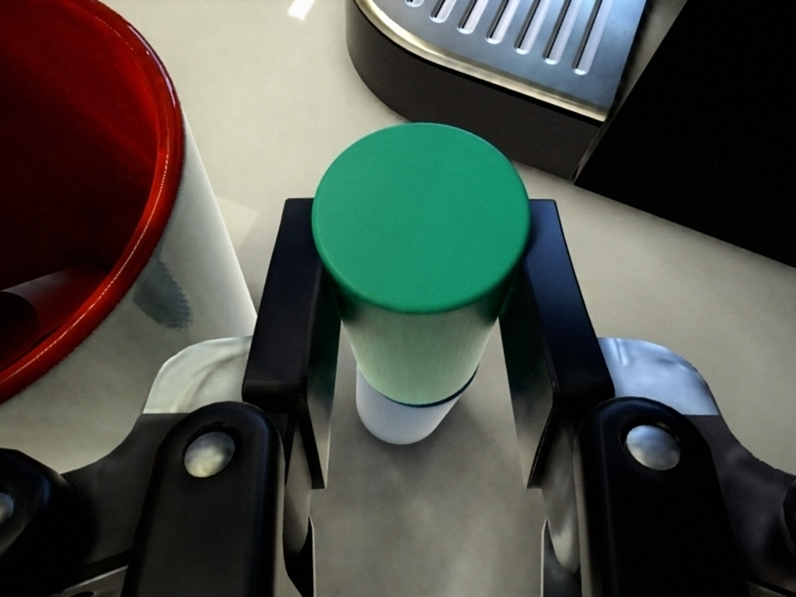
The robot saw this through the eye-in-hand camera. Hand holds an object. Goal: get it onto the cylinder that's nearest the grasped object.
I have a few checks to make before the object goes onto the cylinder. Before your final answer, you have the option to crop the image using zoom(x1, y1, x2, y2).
zoom(250, 190, 560, 500)
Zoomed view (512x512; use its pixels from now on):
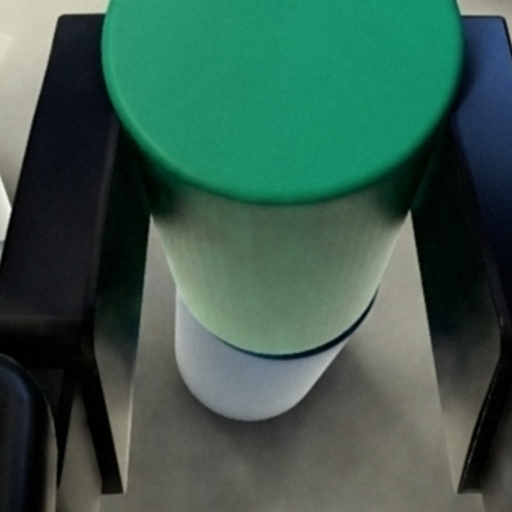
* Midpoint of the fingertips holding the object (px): (277, 85)
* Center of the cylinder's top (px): (280, 255)
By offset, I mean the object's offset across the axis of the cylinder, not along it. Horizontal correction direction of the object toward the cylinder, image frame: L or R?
R
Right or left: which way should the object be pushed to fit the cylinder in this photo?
It should be pushed to the right.
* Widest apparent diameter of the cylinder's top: 209 px
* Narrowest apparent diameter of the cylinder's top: 193 px
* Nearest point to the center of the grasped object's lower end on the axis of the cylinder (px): (282, 249)
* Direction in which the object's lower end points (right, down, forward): [0.03, 0.37, 0.93]
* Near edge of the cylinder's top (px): (248, 354)
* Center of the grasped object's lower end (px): (276, 251)
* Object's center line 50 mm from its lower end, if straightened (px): (331, 77)
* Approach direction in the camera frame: [-0.07, 0.38, 0.92]
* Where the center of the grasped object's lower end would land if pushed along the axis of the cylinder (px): (274, 257)
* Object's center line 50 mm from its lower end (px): (280, 84)
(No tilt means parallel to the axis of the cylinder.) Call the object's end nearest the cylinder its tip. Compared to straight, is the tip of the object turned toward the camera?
No
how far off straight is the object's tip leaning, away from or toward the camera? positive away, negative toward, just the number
+2°
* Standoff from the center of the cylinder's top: 3.1 mm
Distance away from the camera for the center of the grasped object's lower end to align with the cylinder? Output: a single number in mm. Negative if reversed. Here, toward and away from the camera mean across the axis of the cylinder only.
0.5
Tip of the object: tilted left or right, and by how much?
Right by 5°
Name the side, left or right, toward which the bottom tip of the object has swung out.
right
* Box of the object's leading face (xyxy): [171, 155, 382, 355]
